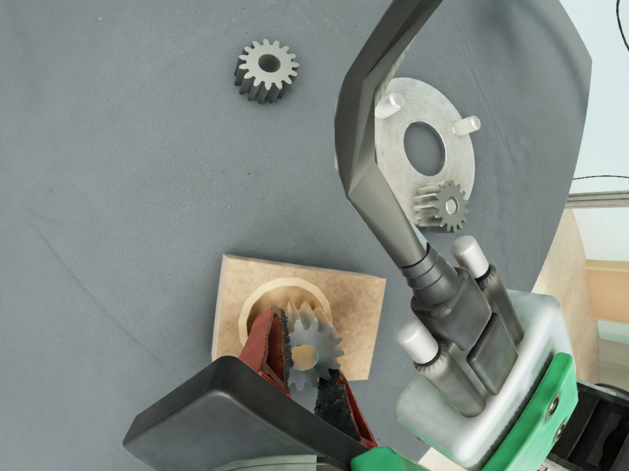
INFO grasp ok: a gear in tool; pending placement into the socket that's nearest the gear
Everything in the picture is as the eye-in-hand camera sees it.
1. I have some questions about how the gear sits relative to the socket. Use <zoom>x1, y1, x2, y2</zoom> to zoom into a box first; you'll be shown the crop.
<zoom>230, 260, 370, 400</zoom>
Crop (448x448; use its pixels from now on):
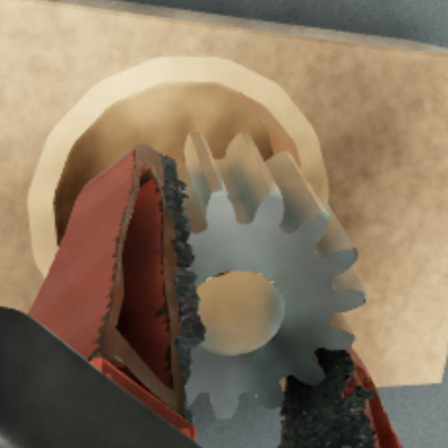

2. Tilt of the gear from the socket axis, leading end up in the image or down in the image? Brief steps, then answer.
Leading end at [209, 240]
20 mm back along its center line: [228, 296]
If it were straight, that would be at [247, 277]
The difference has a component of 17.4 px down in the image
At about 5.73 px/mm, that's 17.4 / 5.73 = 3.0 mm
Its back end leans asin(3.0 / 20) = 9° that way, so its leading end points up in the image
Answer: up

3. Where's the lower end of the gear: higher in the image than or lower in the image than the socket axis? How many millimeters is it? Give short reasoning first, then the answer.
Leading end at [209, 240], socket at [184, 209]
Gap along the axis ≈ 5.4 mm
Pushed straight in, it lands at [200, 231]
Its miss has a component of 23.1 px down in the image
Scale that way ≈ 5.18 px/mm
Offset = 23.1 / 5.18 = 4.5 mm
Answer: lower, 4.5 mm

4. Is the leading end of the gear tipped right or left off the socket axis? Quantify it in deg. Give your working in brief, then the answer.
Leading end at [209, 240]
20 mm back along its center line: [228, 296]
If it were straight, that would be at [247, 277]
The difference has a component of 18.2 px left
At about 6.01 px/mm, that's 18.2 / 6.01 = 3.0 mm
Its back end leans asin(3.0 / 20) = 9° that way, so its leading end points right
Answer: right, 9 degrees
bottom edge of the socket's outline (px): [187, 329]
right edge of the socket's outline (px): [307, 197]
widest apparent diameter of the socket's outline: 259 px
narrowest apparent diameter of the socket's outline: 241 px
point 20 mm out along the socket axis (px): [218, 243]
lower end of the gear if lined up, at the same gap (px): [193, 218]
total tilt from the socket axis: 12 degrees
